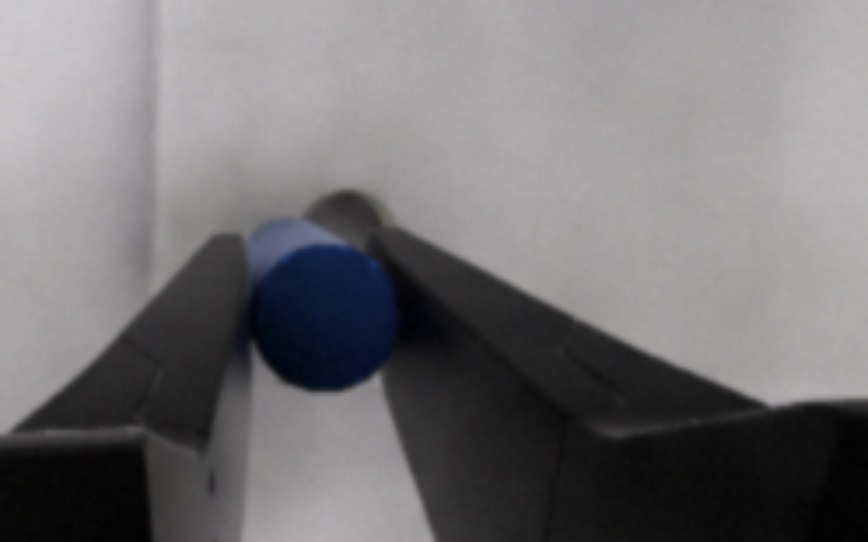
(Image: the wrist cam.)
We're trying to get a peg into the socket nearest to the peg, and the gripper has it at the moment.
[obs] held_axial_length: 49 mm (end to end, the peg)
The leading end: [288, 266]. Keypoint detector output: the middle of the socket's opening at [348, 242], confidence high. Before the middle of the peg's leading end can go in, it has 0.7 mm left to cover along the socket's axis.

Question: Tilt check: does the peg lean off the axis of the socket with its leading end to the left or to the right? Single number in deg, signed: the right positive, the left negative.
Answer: 0
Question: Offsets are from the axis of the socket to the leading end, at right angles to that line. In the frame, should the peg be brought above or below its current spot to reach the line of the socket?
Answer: Above
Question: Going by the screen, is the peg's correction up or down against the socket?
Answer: The correction is up on the screen.
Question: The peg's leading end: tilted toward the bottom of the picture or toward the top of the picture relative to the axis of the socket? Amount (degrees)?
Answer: Up, 1°
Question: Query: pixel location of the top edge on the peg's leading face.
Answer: [288, 217]
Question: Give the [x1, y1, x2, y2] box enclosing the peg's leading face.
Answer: [239, 217, 337, 315]
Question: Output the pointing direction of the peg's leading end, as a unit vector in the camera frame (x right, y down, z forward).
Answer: [0.00, -0.05, 1.00]
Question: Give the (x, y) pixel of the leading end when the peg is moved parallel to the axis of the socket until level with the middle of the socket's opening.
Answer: [288, 266]
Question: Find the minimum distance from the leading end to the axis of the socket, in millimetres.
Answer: 10.5 mm
